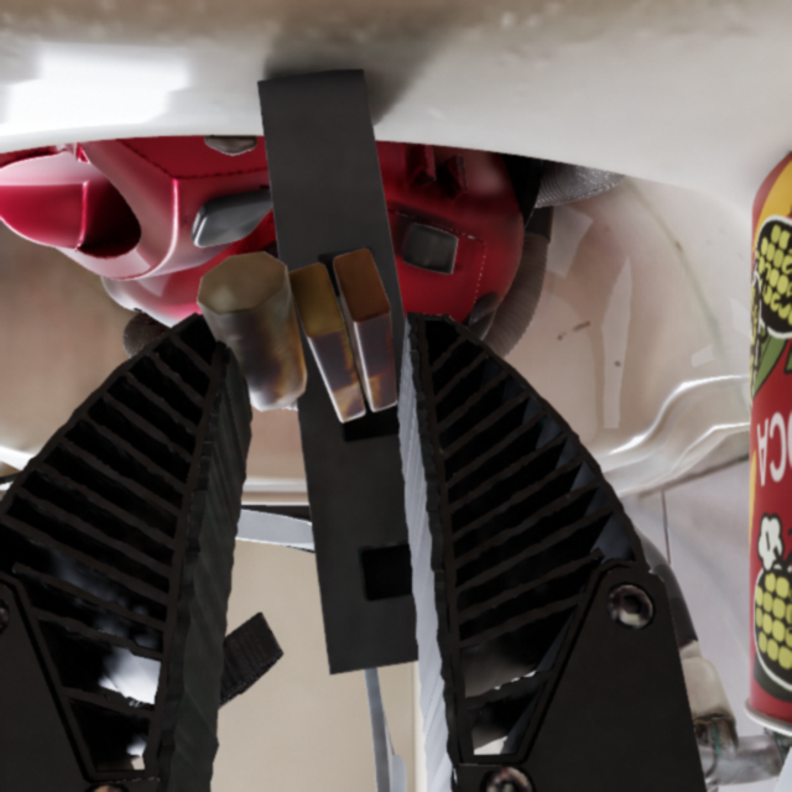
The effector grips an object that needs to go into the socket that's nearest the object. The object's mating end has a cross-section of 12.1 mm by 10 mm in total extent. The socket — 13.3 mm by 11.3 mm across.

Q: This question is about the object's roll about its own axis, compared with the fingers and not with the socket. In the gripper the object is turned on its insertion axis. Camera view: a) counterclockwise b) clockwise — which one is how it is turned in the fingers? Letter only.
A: a
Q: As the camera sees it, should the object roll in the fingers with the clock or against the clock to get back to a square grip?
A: with the clock
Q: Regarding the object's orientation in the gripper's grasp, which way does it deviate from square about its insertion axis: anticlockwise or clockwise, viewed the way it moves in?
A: Anticlockwise
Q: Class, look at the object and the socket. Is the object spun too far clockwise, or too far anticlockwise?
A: anticlockwise
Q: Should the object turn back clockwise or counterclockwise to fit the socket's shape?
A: clockwise
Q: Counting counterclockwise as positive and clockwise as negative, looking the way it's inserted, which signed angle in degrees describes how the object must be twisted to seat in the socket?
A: -10°
